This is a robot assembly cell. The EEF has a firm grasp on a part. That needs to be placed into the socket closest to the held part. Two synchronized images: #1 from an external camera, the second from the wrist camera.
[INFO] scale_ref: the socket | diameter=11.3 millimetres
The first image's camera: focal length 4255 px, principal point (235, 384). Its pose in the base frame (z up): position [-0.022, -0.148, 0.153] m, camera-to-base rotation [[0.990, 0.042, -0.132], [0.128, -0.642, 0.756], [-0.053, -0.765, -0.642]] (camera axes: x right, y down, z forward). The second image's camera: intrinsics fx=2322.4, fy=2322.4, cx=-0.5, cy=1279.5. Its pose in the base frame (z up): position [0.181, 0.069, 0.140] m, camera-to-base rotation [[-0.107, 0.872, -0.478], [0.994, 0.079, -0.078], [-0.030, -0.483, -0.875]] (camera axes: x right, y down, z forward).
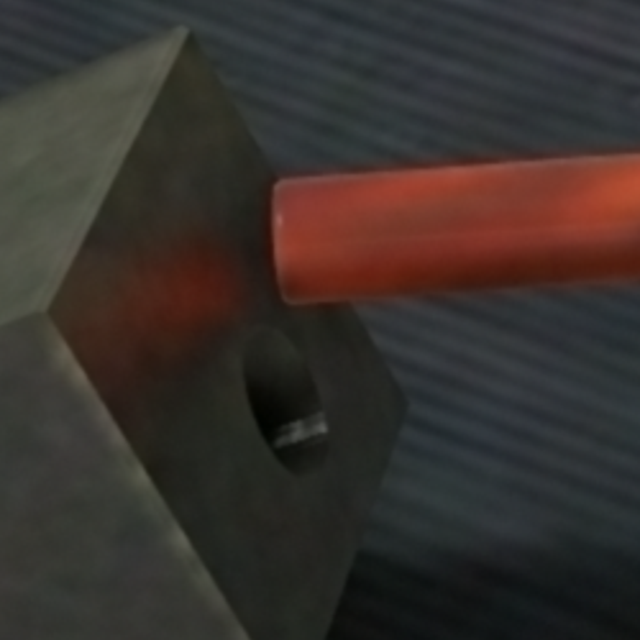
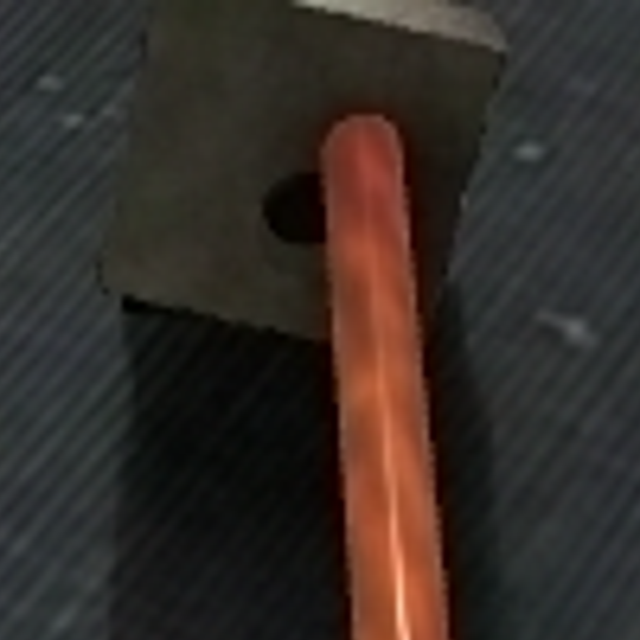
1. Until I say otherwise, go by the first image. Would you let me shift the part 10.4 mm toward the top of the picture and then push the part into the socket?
Not yet. That move goes the wrong way. Swing the part's rear end 16° toward the top of the picture and 18° to the near side, pivoting on its leading end. Move the part 10.4 mm toward the bottom of the picture. Then push it straight in.
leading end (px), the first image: (280, 242)
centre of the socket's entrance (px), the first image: (285, 401)
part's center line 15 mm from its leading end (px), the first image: (498, 226)
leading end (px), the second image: (360, 149)
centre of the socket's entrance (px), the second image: (303, 226)
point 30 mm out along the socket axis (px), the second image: (297, 274)
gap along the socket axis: 3.9 mm
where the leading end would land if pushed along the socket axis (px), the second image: (360, 144)
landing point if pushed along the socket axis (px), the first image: (232, 260)
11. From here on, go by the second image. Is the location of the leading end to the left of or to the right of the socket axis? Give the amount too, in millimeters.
right, 5.8 mm
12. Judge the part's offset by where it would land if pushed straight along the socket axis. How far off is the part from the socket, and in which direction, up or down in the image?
8.6 mm up
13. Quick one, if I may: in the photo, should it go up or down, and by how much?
Down, 8.6 mm
